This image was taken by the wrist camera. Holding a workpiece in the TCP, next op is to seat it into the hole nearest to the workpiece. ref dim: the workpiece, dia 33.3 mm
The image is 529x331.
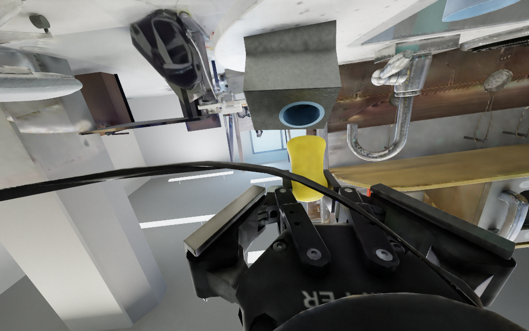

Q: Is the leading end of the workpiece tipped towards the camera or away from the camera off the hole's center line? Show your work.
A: If it were straight, the workpiece would be seen about 63° from end-on
It's seen about 71° from end-on
Its back end leans 71 - 63 = 8° away from the camera, so its leading end points towards the camera
Final answer: towards
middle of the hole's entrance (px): (301, 115)
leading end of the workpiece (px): (305, 141)
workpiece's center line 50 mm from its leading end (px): (308, 199)
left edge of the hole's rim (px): (282, 117)
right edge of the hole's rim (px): (320, 113)
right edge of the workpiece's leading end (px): (325, 140)
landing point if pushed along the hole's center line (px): (304, 115)
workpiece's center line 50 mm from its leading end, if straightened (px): (308, 198)
